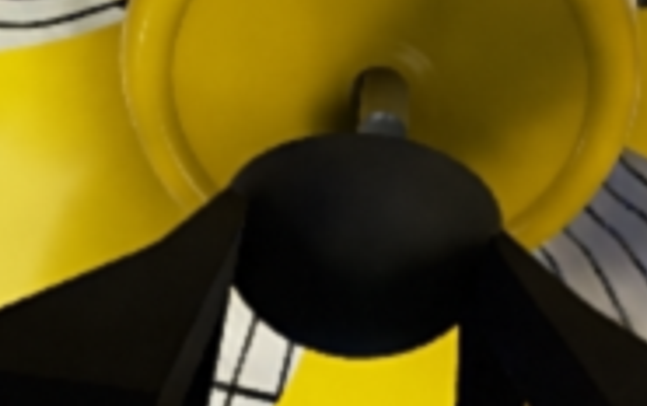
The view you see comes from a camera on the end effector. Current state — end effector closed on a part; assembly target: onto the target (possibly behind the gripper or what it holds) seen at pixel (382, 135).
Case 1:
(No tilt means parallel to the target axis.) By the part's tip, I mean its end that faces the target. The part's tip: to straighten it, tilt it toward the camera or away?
Away, by 16.6°.
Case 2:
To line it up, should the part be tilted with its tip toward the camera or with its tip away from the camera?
Tilt it 16.6° with its tip away from the camera.
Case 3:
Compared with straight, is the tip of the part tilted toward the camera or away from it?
The tip is tilted 16.6° toward the camera.
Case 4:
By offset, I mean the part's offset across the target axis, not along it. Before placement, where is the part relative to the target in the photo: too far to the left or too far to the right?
It's too far to the left.
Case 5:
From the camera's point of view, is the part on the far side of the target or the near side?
The far side
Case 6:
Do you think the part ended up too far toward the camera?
No
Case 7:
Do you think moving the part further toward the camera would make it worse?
No
